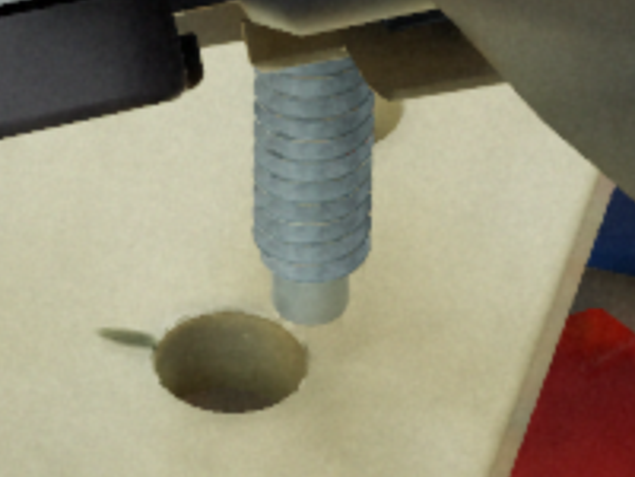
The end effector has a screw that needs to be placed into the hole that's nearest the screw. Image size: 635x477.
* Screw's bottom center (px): (310, 303)
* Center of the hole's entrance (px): (230, 359)
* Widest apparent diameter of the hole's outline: 152 px
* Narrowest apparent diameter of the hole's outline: 102 px
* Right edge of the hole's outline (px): (307, 363)
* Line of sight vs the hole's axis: 48°
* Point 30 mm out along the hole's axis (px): (238, 111)
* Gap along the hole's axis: 6.1 mm
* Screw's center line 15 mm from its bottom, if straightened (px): (315, 180)
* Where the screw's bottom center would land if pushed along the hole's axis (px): (307, 352)
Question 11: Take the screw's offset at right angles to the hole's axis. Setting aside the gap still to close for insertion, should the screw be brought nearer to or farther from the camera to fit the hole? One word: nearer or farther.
nearer
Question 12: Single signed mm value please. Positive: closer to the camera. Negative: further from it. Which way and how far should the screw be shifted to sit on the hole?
1.5
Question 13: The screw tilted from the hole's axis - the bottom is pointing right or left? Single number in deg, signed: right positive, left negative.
1
